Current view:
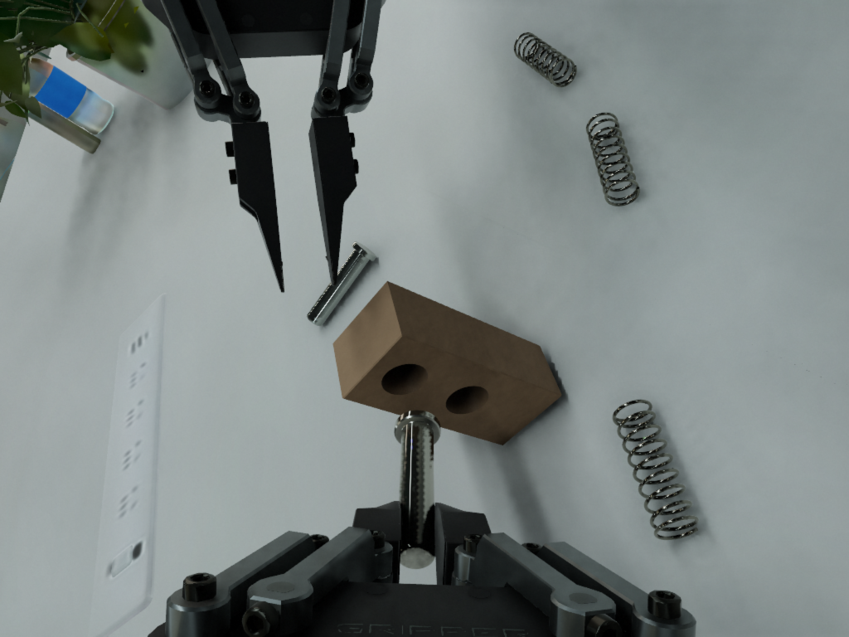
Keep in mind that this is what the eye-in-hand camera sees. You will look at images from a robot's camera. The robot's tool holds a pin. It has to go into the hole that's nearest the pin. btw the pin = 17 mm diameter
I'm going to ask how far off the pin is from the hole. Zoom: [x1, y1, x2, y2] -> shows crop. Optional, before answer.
[270, 260, 580, 570]
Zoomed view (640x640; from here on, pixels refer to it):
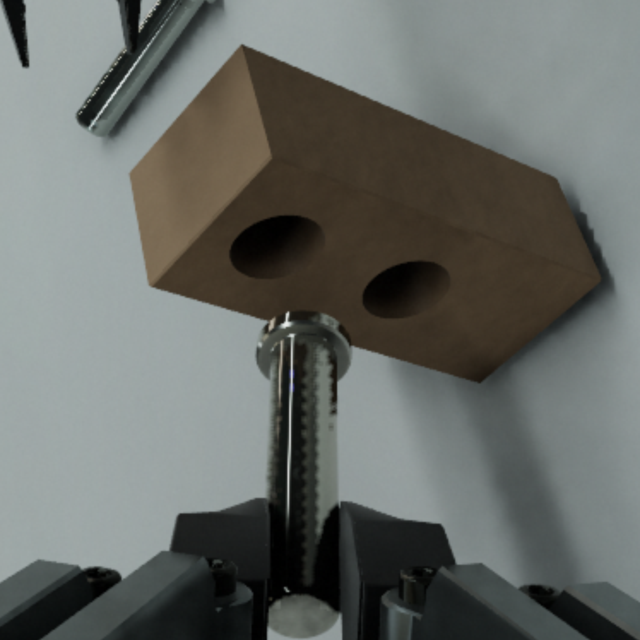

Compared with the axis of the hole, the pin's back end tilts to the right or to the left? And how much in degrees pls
10° left

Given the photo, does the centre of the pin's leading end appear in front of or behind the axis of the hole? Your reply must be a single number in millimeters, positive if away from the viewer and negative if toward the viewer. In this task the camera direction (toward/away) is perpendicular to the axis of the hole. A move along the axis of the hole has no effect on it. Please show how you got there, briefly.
Leading end at (303, 345), hole at (277, 247)
Gap along the axis ≈ 18.7 mm
Pushed straight in, it lands at (283, 264)
Its miss has a component of 17.4 px away from the viewer
Scale that way ≈ 3.32 px/mm
Offset = 17.4 / 3.32 = 5.2 mm
Answer: 5.2

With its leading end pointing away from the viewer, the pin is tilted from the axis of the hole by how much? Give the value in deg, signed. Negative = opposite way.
15

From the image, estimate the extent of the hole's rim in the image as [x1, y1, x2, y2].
[229, 215, 325, 278]

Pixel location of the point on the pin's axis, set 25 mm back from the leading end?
(302, 447)

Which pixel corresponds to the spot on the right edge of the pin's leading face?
(350, 338)

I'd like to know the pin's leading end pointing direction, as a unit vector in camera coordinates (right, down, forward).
[0.00, -0.55, 0.84]

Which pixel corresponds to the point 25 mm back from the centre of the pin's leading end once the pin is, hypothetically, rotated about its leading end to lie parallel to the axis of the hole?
(335, 466)
